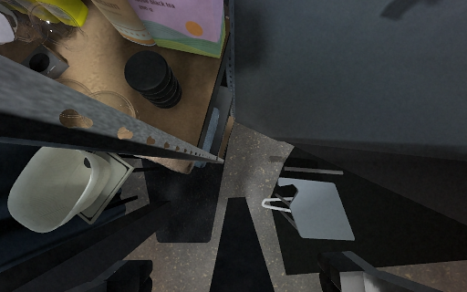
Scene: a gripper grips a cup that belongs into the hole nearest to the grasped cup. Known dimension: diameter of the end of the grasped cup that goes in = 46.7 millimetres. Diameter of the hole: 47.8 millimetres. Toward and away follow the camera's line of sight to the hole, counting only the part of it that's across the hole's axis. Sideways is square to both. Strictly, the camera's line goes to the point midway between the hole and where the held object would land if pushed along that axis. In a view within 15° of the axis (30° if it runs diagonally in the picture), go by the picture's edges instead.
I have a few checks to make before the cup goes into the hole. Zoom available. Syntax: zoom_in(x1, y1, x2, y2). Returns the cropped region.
zoom_in(0, 20, 100, 120)
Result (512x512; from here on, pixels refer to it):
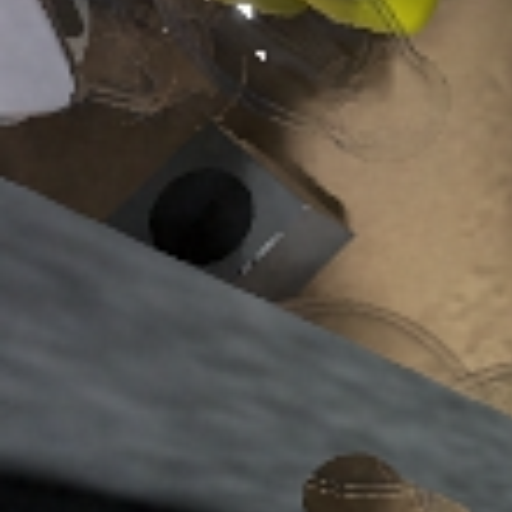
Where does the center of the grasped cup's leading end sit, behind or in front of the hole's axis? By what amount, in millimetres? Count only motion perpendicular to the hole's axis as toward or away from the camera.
Hard to tell from this view: probably between 20 mm in front and 9 mm in front. I'd look again from closer, or from another side.
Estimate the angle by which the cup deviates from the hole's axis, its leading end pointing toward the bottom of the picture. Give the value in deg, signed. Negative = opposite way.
3
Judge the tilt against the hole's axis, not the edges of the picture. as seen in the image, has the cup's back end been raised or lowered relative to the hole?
it's been raised.
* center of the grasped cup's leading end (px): (117, 77)
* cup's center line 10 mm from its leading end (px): (85, 56)
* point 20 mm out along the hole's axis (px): (146, 188)
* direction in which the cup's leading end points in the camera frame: [-0.08, 0.12, 0.99]
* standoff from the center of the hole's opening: 52 mm
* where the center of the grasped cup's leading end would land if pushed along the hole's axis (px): (265, 167)
